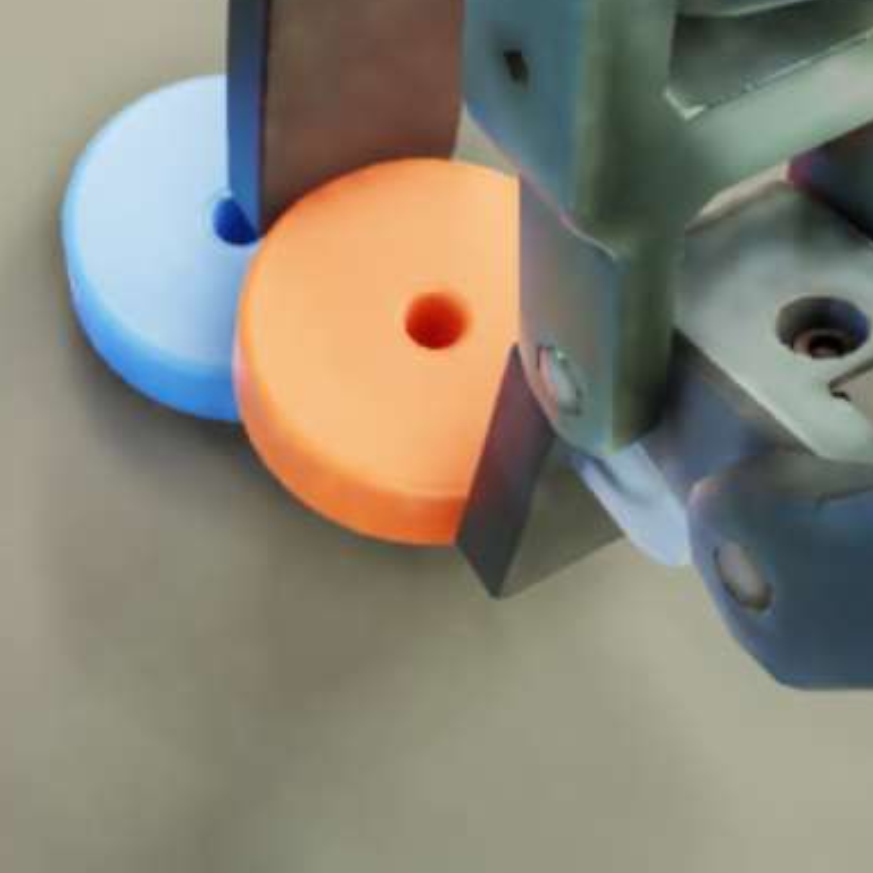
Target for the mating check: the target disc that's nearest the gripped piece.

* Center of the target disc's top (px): (239, 218)
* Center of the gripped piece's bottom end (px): (418, 377)
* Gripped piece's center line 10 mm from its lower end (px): (433, 321)
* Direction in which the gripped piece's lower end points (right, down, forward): [-0.06, 0.46, 0.89]
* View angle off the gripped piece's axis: 31 deg
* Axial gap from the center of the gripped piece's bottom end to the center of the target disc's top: 2.0 mm
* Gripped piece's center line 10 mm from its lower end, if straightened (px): (427, 323)
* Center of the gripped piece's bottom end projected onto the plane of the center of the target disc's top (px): (416, 387)
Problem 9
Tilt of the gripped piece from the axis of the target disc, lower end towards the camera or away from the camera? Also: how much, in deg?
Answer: 2 deg towards
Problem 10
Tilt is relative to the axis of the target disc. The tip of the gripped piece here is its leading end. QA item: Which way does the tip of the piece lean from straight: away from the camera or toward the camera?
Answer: The tip leans 2° toward the camera.
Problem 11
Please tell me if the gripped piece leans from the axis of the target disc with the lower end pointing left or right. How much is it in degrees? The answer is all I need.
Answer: 3 deg left
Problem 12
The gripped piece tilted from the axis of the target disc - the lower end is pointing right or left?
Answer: Left
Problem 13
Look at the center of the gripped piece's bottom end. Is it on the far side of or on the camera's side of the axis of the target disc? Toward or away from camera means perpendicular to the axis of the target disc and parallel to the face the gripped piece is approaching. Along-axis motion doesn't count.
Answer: Camera's side
